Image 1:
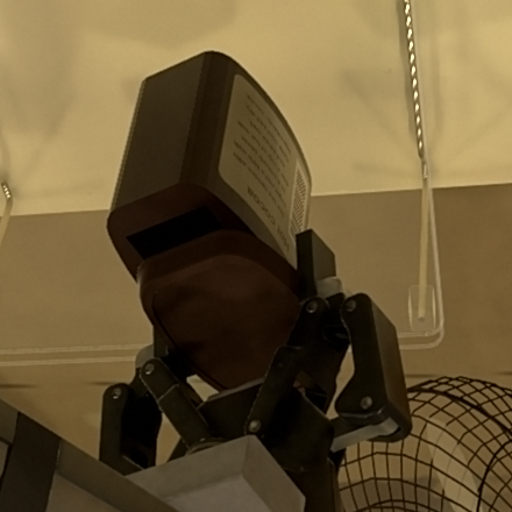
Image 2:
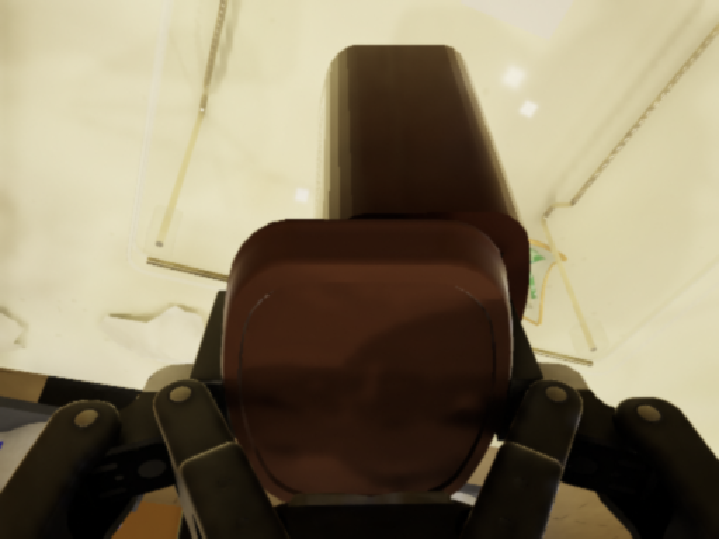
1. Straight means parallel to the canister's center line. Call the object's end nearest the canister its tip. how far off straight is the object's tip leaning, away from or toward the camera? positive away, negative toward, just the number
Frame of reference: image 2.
+6°
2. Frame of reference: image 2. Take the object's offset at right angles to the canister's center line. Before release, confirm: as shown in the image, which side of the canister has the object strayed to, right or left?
Left
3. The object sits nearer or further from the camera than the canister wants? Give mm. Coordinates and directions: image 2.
Nearer, 13.3 mm.
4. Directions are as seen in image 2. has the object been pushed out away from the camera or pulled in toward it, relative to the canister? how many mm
pulled in toward the camera, 13.3 mm
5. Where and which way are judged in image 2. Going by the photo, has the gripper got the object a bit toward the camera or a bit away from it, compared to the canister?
A bit toward the camera, 13.3 mm.
